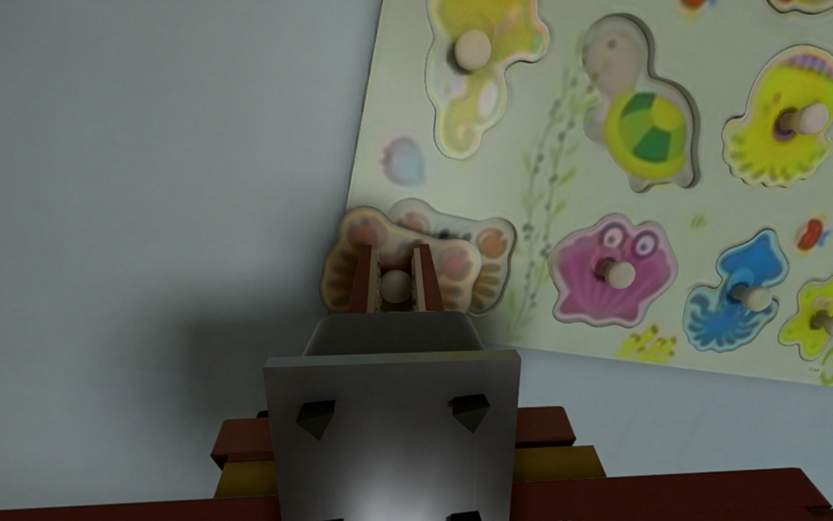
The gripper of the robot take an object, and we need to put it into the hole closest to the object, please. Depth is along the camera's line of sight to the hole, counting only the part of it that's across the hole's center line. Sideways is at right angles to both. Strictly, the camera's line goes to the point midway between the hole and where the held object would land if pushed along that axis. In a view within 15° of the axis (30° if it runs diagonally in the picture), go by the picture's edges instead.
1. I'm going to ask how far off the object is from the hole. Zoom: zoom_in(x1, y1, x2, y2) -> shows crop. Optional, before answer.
zoom_in(160, 60, 590, 490)
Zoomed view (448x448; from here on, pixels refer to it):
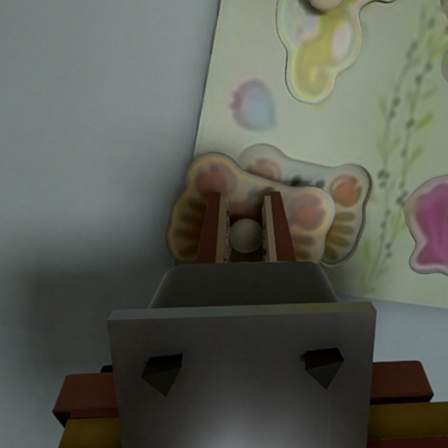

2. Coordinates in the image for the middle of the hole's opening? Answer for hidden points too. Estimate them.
(298, 208)

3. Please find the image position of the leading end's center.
(251, 223)

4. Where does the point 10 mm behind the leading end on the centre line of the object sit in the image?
(251, 231)

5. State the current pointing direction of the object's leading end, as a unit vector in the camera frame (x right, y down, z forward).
[-0.06, -0.24, 0.97]

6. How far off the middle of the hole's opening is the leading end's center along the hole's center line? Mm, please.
5.5 mm

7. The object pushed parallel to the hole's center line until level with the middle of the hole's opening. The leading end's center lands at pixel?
(249, 219)

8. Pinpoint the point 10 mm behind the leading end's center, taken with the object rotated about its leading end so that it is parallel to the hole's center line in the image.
(254, 232)

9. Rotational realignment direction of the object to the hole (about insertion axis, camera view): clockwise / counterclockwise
counterclockwise

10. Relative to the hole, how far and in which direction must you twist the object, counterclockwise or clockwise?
Twist it 6° counterclockwise.

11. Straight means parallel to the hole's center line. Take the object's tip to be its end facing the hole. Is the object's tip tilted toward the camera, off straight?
No.

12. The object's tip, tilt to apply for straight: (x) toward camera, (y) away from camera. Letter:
x

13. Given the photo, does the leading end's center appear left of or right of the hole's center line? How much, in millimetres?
19.1 mm left

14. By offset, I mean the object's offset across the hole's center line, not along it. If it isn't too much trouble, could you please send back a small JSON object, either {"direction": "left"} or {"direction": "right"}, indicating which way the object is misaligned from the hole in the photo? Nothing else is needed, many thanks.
{"direction": "left"}

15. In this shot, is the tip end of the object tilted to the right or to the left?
It's tilted to the right.

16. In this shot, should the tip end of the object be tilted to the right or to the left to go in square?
It should be tilted to the left.
